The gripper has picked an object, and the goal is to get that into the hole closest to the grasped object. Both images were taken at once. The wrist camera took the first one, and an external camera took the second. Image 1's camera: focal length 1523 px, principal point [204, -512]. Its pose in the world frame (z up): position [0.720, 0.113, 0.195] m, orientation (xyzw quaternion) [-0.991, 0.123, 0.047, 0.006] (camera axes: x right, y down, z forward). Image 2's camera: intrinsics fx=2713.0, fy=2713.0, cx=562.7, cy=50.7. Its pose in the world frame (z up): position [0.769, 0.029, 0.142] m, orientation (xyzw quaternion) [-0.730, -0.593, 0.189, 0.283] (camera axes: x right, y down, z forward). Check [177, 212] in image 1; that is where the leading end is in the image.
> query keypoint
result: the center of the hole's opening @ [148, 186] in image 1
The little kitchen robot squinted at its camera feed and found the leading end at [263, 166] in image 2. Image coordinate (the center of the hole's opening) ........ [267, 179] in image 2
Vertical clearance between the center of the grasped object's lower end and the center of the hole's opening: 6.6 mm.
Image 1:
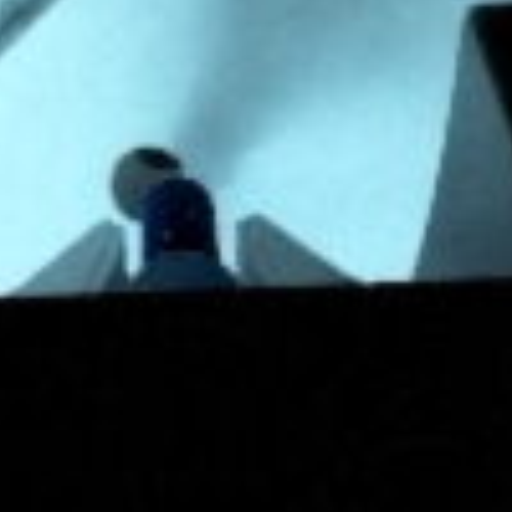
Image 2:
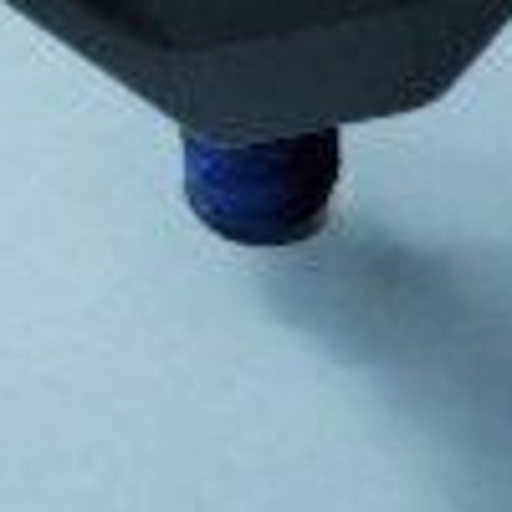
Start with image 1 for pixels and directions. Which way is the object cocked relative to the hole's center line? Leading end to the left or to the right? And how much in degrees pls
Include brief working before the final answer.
Leading end at [177, 212]
10 mm back along its center line: [179, 258]
If it were straight, that would be at [166, 257]
The difference has a component of 12.5 px to the right
At about 9.61 px/mm, that's 12.5 / 9.61 = 1.3 mm
Its tail end leans asin(1.3 / 10) = 7° that way, so its leading end points to the left
So: left, 7°

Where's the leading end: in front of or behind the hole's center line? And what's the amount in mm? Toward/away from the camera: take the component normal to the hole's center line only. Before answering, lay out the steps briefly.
Image 1: leading end at [177, 212], hole at [148, 186]
Image 2: leading end at [263, 166], hole at [267, 179]
Let g be the gap along the axis, d the offset away from image 1's camera, and s the offset to the right in image 1
s ≈ 3.9 mm
In image 1 it looks 1.6 mm out along the axis: 0.43 g + 0.9 d - 0.02 s = 1.6
In image 2 it looks 0.7 mm out along the axis: 0.6 g + 0.29 d - 0.74 s = 0.7
Solving: g = 6.6 mm, d = -1.3 mm
So: in front, 1.3 mm
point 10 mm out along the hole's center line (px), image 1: [136, 227]
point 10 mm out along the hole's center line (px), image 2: [263, 66]
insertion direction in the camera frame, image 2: [-0.06, 0.64, 0.77]
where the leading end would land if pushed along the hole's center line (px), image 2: [266, 239]
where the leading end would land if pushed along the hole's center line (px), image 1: [184, 185]
